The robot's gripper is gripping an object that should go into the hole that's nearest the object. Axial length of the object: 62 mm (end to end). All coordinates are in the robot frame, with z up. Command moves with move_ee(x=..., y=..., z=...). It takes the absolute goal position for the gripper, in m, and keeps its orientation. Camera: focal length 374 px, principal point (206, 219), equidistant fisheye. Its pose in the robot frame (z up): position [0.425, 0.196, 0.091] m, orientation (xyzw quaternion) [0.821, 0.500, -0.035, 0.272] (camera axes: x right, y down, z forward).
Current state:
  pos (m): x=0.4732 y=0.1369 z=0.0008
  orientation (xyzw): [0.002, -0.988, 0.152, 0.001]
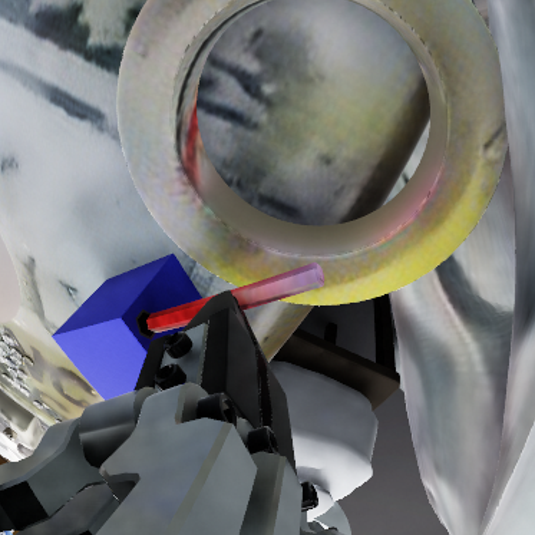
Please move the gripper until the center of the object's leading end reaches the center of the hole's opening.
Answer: move_ee(x=0.4719, y=0.1366, z=0.0028)
